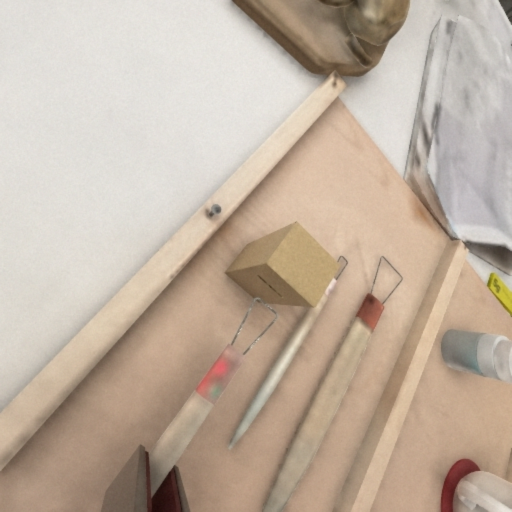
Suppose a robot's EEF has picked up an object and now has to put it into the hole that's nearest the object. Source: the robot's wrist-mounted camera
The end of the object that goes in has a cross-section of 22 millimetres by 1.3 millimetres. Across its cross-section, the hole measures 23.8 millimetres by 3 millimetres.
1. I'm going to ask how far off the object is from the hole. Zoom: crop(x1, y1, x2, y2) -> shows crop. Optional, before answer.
crop(170, 240, 350, 420)
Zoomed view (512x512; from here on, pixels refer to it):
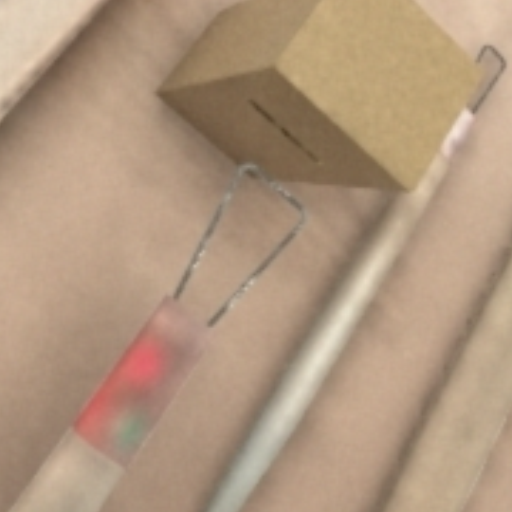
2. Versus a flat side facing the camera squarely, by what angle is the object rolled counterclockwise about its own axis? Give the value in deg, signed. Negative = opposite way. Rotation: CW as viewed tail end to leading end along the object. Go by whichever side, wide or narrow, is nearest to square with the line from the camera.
-23
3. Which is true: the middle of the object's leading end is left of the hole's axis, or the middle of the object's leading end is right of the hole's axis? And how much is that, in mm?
right, 6.0 mm
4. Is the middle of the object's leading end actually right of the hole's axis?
yes
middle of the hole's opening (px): (285, 132)
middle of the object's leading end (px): (279, 186)
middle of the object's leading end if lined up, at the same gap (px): (262, 165)
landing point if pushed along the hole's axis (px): (301, 153)
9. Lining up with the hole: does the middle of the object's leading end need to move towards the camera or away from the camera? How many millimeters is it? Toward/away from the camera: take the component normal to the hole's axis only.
Can't tell exactly from this view: probably between 12.0 mm towards and 2.0 mm towards. A closer look or another angle would help.
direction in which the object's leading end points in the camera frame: [0.58, -0.74, 0.34]
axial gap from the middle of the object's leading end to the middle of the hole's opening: 9.7 mm
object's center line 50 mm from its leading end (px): (149, 373)
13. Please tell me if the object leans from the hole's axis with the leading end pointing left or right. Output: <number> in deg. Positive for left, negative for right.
0
